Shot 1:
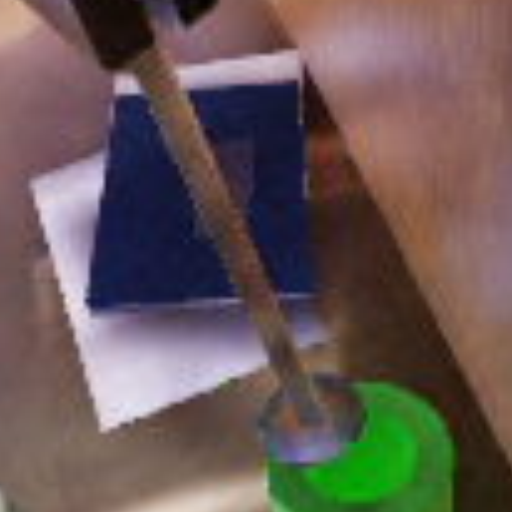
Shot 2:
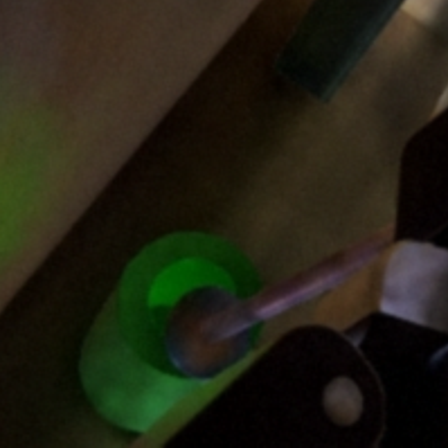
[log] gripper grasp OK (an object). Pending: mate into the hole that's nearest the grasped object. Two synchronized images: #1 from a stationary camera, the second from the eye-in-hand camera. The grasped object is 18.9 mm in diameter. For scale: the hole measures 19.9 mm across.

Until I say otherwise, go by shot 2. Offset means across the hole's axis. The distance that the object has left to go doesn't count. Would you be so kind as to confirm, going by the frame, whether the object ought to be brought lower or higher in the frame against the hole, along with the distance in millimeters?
Higher, 7.7 mm

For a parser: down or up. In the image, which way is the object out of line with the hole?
down

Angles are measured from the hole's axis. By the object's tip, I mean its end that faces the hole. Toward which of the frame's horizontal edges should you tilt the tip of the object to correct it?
Toward the bottom edge

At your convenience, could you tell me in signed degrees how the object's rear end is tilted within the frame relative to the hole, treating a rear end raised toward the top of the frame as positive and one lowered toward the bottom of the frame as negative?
-6.3°

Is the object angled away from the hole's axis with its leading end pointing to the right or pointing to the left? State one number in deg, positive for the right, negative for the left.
-8.3

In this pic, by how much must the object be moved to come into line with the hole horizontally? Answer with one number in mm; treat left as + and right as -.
+2.9 mm

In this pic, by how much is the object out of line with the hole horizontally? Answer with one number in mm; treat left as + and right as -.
-2.9 mm
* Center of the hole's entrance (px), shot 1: (357, 454)
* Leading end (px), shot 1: (314, 422)
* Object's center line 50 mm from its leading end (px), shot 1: (225, 226)
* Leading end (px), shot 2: (206, 332)
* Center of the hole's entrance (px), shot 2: (194, 302)
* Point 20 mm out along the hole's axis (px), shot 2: (221, 267)
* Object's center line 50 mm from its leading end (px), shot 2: (319, 276)
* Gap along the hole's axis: 0.44 cm
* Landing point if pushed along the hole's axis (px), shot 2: (201, 339)
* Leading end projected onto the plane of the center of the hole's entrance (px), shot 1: (315, 437)
